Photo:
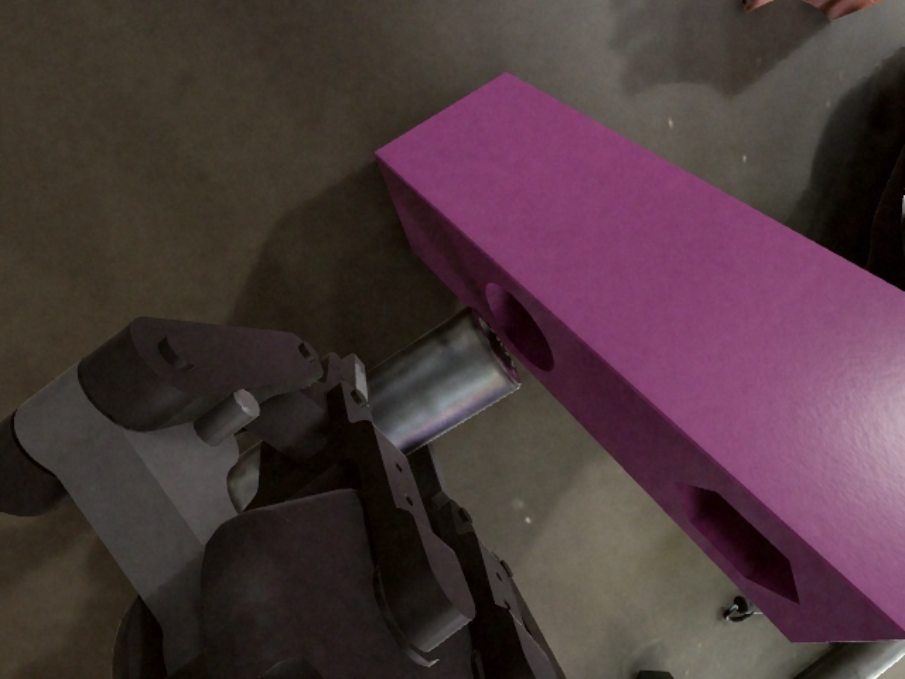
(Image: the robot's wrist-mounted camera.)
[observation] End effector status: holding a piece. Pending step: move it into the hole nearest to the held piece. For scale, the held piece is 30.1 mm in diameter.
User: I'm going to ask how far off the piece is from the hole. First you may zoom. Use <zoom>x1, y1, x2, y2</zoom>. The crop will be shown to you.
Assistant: <zoom>320, 190, 600, 470</zoom>
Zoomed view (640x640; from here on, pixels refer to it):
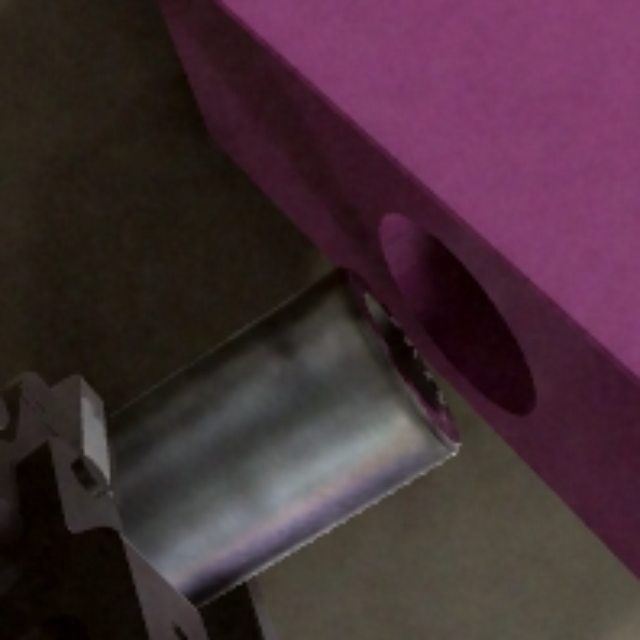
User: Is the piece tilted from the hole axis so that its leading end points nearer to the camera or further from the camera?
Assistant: Nearer
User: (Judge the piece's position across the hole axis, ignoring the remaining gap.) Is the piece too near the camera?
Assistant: No
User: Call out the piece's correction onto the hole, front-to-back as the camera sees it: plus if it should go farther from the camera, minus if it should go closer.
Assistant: -4.4 mm
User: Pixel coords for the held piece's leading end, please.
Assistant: (404, 354)
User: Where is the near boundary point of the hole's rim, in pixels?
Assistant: (486, 293)
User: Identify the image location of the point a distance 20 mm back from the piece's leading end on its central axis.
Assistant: (284, 430)
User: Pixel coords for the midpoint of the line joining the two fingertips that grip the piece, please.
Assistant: (114, 536)
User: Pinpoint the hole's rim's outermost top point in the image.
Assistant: (382, 218)
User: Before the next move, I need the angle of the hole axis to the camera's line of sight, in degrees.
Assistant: 73
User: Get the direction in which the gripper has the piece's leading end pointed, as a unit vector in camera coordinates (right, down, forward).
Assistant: [0.83, -0.53, -0.20]
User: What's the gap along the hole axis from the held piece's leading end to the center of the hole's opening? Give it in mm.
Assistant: 7.6 mm
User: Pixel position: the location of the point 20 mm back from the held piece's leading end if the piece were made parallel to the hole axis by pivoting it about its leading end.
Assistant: (286, 440)
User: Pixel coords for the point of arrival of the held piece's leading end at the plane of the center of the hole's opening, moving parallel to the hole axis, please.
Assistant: (448, 323)
